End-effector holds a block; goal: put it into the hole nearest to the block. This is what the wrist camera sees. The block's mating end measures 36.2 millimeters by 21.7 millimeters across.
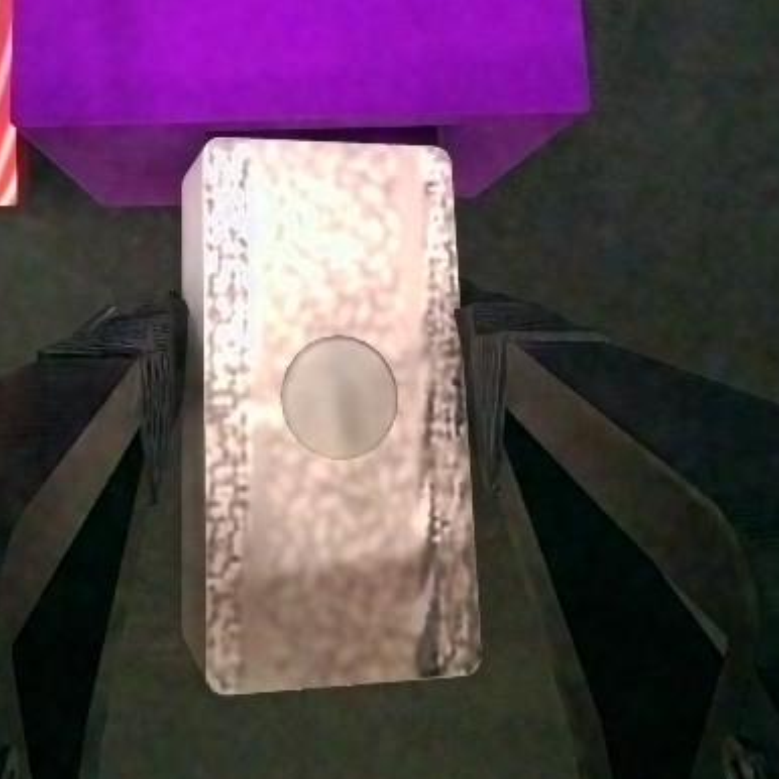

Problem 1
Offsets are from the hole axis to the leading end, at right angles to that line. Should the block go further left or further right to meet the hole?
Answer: right
